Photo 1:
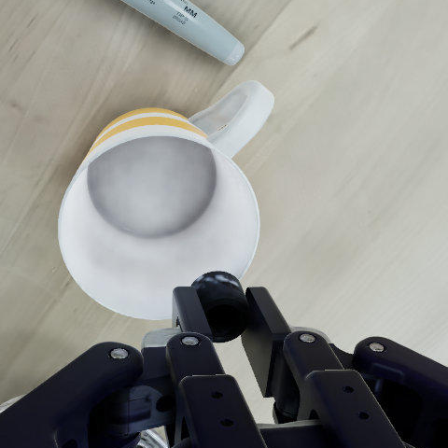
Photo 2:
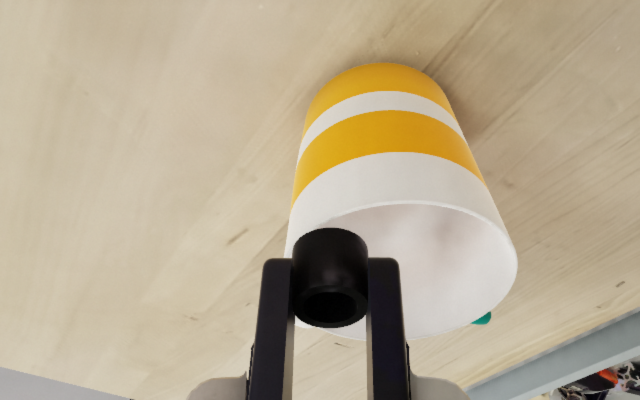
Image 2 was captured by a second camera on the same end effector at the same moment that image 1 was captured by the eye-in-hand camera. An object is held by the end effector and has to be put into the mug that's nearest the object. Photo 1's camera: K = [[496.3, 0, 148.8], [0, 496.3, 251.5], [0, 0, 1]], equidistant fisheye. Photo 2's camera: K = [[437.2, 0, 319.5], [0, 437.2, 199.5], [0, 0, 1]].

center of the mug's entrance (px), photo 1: (159, 233)
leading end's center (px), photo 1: (215, 295)
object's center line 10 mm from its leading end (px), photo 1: (219, 310)
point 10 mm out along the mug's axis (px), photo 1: (161, 245)
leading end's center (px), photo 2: (330, 253)
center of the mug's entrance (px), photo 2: (396, 283)
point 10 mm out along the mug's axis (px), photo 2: (399, 311)
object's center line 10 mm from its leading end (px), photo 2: (330, 283)
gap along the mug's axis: 0.0058 m
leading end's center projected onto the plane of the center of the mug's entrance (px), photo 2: (329, 237)
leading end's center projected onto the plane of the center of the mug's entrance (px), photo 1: (212, 287)
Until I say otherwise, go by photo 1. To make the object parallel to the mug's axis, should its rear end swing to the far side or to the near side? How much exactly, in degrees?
1 degree to the near side
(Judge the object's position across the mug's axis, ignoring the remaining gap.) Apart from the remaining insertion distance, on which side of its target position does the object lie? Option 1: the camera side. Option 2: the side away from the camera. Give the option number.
2
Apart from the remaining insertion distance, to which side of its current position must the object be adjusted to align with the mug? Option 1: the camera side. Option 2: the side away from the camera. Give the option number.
1
